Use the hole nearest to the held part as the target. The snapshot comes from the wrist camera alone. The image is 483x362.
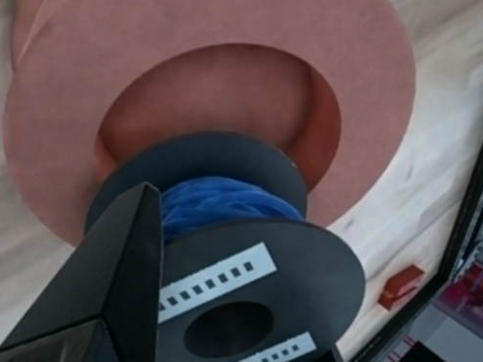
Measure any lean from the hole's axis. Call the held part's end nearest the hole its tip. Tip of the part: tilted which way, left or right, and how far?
3° to the left
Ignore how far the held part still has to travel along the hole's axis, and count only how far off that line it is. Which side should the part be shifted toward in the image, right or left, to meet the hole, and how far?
Right, 11 mm
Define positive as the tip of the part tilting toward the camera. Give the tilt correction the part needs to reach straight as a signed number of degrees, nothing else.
6
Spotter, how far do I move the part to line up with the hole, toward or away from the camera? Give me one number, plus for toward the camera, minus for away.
+21 mm
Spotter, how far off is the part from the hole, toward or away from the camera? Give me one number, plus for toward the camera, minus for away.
-21 mm
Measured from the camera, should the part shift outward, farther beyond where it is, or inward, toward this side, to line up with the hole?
Inward
